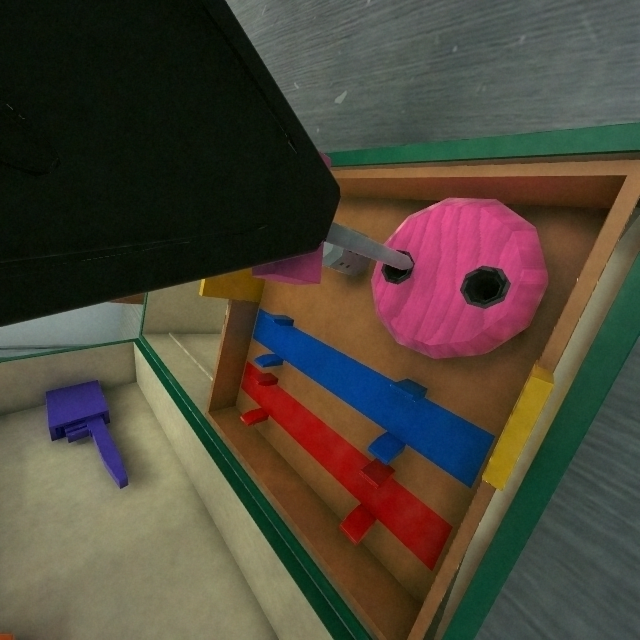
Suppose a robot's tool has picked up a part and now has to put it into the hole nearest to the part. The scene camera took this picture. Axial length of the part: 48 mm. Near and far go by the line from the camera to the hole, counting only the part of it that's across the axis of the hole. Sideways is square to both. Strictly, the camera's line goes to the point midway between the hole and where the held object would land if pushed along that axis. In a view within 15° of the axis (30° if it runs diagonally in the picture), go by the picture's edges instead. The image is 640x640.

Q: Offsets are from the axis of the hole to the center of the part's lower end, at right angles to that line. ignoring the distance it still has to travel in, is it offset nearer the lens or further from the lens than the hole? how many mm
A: nearer the lens, 4 mm

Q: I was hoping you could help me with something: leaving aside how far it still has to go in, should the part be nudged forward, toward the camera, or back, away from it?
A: back

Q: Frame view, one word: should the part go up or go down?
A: down

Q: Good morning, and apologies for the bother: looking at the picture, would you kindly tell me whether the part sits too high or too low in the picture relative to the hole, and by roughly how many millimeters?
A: Too high, by 2 mm

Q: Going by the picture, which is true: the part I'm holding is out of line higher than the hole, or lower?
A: higher

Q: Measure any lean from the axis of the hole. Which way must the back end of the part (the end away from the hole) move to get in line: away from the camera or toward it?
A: Toward it

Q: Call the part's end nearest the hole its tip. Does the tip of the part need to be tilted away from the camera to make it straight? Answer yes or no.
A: yes
